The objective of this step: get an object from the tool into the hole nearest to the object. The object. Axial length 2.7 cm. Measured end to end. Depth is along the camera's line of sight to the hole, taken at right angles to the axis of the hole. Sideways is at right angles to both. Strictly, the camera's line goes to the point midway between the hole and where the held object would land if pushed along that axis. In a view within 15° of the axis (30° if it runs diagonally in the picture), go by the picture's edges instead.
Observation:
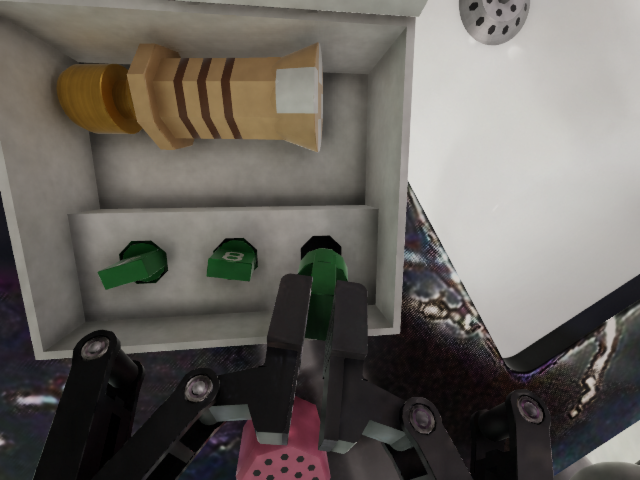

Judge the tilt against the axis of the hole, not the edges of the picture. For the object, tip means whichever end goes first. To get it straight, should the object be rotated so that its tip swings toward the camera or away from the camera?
Away from the camera
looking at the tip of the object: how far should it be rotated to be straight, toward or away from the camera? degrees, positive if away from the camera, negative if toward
+8°
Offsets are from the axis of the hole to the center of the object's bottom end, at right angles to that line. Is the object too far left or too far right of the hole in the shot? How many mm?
Left, 1.1 mm
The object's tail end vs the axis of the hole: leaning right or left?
left
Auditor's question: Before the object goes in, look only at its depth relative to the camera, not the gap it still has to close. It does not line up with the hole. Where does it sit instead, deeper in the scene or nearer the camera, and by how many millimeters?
Nearer the camera, 3.7 mm
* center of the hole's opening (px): [321, 256]
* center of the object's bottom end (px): [323, 266]
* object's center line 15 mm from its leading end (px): [320, 291]
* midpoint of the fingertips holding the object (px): [321, 294]
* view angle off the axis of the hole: 16°
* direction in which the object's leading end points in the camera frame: [0.06, -0.43, 0.90]
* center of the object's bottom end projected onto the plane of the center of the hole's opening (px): [315, 250]
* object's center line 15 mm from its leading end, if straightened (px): [330, 280]
